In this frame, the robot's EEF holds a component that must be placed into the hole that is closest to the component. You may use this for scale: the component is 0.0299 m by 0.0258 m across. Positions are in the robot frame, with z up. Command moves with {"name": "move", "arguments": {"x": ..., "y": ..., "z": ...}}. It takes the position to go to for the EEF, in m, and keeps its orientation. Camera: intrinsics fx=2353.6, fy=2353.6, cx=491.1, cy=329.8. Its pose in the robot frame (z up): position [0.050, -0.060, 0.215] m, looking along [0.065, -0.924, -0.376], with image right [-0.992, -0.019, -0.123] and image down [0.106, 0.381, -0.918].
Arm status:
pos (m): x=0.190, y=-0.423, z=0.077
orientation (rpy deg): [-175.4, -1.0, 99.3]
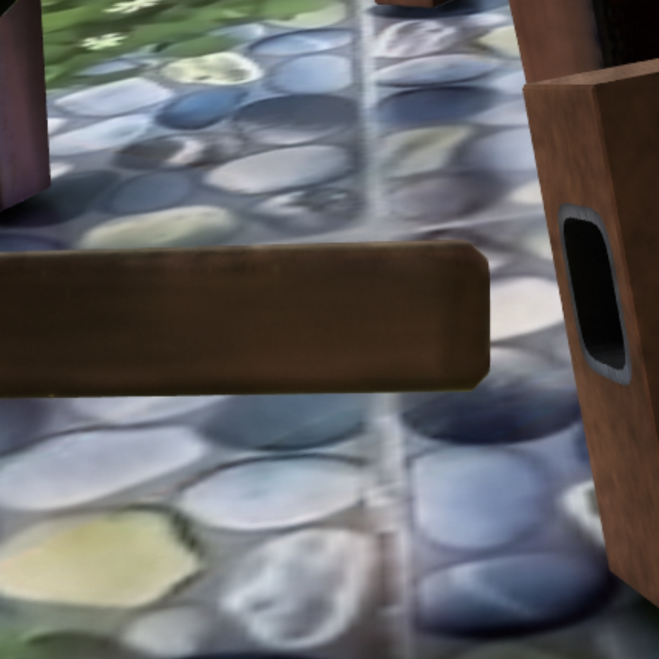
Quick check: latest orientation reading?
[-175.4, -1.0, 99.3]
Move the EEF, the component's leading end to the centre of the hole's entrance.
{"name": "move", "arguments": {"x": 0.170, "y": -0.432, "z": 0.075}}
